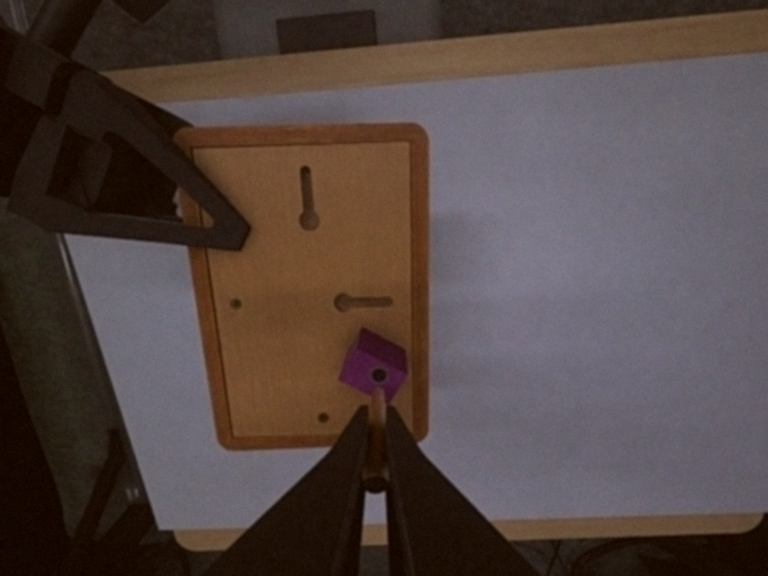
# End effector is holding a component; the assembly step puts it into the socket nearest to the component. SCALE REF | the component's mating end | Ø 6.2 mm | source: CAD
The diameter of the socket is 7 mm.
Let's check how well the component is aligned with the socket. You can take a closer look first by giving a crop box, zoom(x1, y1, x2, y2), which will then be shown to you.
zoom(320, 350, 430, 460)
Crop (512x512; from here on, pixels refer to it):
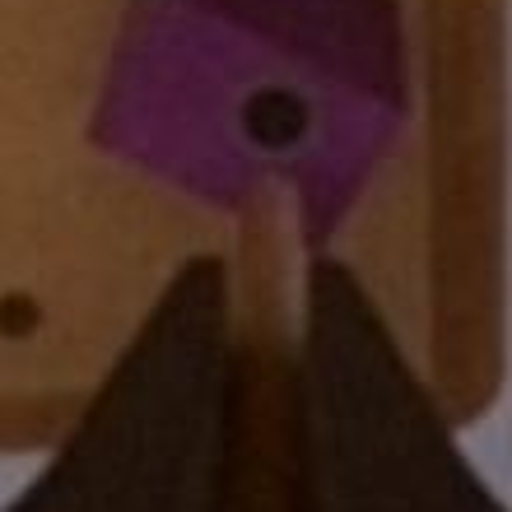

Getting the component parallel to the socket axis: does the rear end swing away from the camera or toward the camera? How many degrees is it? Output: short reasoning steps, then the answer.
Leading end at [269, 198]
30 mm back along its center line: [261, 481]
If it were straight, that would be at [251, 451]
The difference has a component of 30.4 px away from the camera
At about 12.28 px/mm, that's 30.4 / 12.28 = 2.5 mm
Its rear end leans asin(2.5 / 30) = 5° that way, so its leading end points toward the camera
Final answer: Toward, 5 degrees

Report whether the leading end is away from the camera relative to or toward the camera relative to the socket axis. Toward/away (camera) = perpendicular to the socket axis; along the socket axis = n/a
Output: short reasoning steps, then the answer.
Leading end at [269, 198], socket at [275, 118]
Gap along the axis ≈ 10.3 mm
Pushed straight in, it lands at [273, 136]
Its miss has a component of 18.7 px away from the camera
Scale that way ≈ 9.36 px/mm
Offset = 18.7 / 9.36 = 2.0 mm
Final answer: Away

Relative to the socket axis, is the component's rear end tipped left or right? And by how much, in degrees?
Right, 2 degrees
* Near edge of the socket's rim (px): [277, 85]
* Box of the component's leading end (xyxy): [240, 174, 297, 221]
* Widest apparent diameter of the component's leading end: 57 px
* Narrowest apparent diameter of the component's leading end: 48 px
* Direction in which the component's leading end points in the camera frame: [0.00, -0.32, 0.95]
